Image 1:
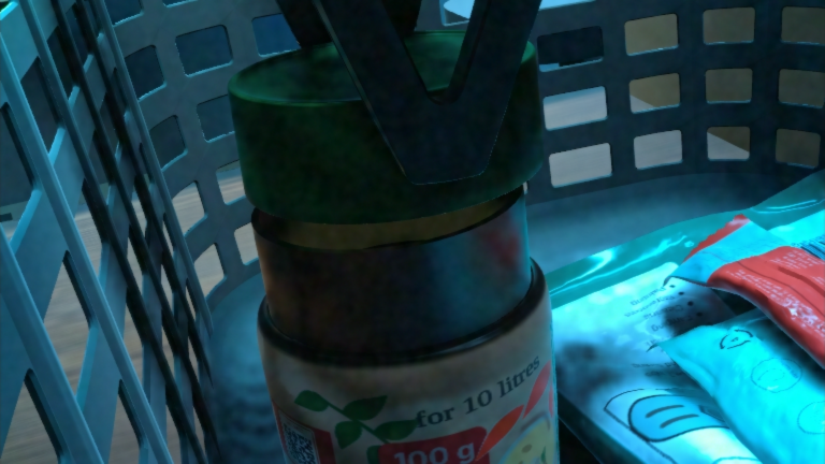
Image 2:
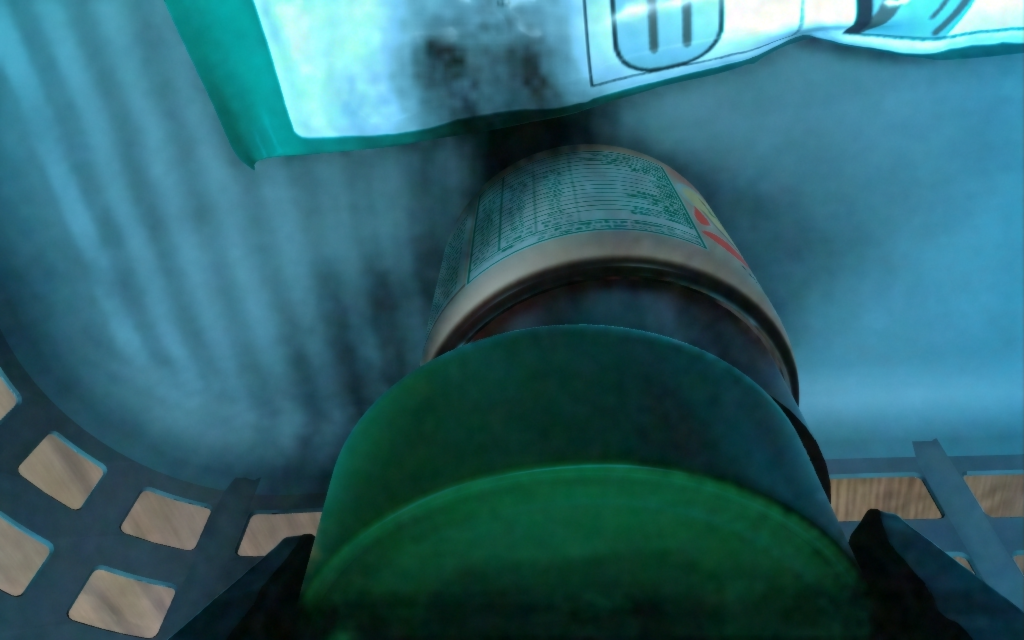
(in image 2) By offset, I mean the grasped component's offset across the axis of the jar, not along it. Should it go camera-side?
No.
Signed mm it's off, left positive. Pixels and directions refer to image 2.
8 mm
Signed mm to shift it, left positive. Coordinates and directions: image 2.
-8 mm
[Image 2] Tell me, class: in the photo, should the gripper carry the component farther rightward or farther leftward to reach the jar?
It should carry it farther rightward.
